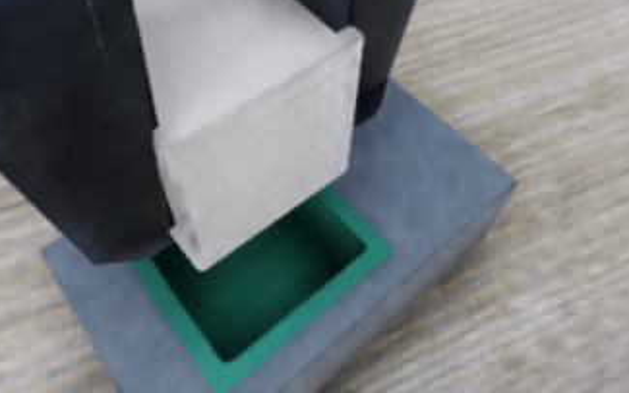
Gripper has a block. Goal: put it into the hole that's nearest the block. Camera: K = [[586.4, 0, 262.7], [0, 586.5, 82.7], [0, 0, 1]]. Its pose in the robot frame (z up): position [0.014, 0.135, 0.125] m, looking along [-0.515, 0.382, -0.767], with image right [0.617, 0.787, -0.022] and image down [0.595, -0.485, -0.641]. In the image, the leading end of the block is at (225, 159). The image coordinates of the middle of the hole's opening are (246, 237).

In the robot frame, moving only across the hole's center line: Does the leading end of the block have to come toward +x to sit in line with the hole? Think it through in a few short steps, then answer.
Move to the right ≈ 2.1 mm, along [0.51, 0.86, 0.00]
Move away from the viewer ≈ -7.5 mm, along [-0.86, 0.51, 0.00]
x: 2.1 × 0.51 + -7.5 × -0.86 = 7.5 mm
Answer: Yes

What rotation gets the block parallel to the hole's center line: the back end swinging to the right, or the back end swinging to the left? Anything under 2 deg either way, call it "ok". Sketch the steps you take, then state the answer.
Leading end at (225, 159)
20 mm back along its center line: (215, 77)
If it were straight, that would be at (215, 84)
The difference has a component of 1.1 px to the right
At about 6.99 px/mm, that's 1.1 / 6.99 = 0.2 mm
Its back end leans asin(0.2 / 20) = 1° that way, so its leading end points to the left
Answer: ok

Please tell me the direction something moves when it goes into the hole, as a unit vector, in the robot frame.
[0.00, 0.00, -1.00]

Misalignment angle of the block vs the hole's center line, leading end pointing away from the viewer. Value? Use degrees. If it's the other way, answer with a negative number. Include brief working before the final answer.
Leading end at (225, 159)
20 mm back along its center line: (215, 77)
If it were straight, that would be at (215, 84)
The difference has a component of 6.7 px away from the viewer
At about 5.3 px/mm, that's 6.7 / 5.3 = 1.3 mm
Its back end leans asin(1.3 / 20) = 4° that way, so its leading end points toward the viewer
Answer: -4

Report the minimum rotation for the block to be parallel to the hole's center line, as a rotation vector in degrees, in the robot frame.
[2, 3, 0]

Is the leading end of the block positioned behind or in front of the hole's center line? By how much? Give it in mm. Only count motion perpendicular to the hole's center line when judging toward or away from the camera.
7.5 mm behind

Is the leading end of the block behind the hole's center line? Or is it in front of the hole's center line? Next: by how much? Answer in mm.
7.5 mm behind

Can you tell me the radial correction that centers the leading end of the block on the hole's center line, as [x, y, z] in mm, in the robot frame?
[7.5, -1.9, 0.0]

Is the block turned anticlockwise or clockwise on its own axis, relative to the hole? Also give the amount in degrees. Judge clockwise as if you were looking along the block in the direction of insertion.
0 deg

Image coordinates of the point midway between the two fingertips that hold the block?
(224, 140)

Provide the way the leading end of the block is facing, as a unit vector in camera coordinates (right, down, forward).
[0.02, 0.69, 0.73]

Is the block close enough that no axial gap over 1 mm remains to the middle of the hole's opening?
No

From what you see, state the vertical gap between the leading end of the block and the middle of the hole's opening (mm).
14.8

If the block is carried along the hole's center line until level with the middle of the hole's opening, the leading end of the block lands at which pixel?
(230, 202)
